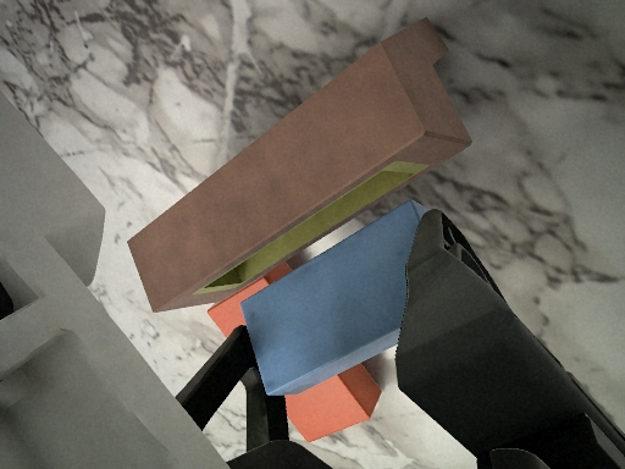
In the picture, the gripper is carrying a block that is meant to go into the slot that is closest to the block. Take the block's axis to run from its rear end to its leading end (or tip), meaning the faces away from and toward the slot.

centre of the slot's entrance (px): (302, 234)
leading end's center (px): (332, 258)
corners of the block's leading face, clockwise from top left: (238, 302), (410, 197), (433, 210), (268, 307)
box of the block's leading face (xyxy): [238, 197, 433, 307]
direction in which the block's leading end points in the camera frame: [-0.31, -0.86, 0.41]
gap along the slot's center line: 4.5 mm
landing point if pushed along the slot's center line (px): (326, 243)
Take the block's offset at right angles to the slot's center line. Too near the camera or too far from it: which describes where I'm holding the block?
Too far from it.
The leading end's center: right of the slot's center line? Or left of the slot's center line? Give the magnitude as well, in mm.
4.6 mm right
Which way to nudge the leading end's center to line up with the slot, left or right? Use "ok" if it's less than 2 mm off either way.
left
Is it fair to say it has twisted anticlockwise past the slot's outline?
No
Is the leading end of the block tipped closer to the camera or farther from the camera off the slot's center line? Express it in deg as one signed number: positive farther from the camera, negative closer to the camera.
11
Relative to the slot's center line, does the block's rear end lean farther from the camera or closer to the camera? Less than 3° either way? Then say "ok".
closer
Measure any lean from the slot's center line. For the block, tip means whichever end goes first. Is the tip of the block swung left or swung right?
It's swung right.
